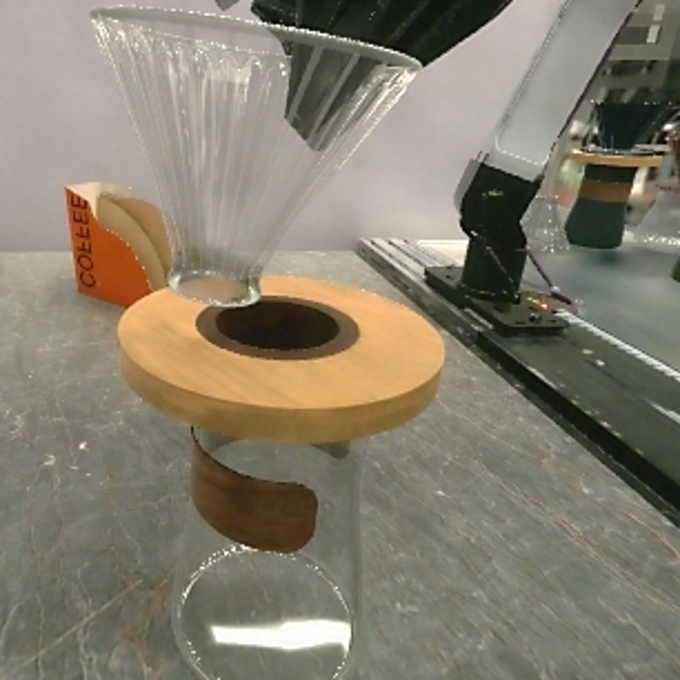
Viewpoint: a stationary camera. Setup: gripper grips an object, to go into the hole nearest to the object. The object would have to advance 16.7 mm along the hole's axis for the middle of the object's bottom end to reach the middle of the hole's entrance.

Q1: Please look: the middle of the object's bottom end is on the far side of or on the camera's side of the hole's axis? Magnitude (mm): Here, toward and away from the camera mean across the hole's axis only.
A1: 11 mm to the camera's side
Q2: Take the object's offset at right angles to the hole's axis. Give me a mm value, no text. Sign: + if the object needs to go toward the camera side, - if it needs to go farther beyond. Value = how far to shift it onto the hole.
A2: -11
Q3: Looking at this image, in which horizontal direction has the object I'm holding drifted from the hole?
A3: To the left.
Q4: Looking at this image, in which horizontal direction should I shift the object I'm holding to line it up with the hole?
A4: To the right.
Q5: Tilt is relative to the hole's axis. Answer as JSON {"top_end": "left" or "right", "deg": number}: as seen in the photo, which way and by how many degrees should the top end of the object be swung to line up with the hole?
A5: {"top_end": "left", "deg": 8}
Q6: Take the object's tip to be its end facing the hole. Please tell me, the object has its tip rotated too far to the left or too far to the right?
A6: Too far to the left.
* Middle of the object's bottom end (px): [214, 289]
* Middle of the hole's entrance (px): [276, 323]
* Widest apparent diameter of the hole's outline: 123 px
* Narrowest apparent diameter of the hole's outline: 48 px
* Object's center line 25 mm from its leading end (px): [225, 220]
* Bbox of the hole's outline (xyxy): [215, 301, 338, 349]
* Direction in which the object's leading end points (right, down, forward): [-0.15, 0.91, 0.39]
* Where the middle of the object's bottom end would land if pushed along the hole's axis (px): [213, 332]
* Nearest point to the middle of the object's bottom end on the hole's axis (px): [279, 281]
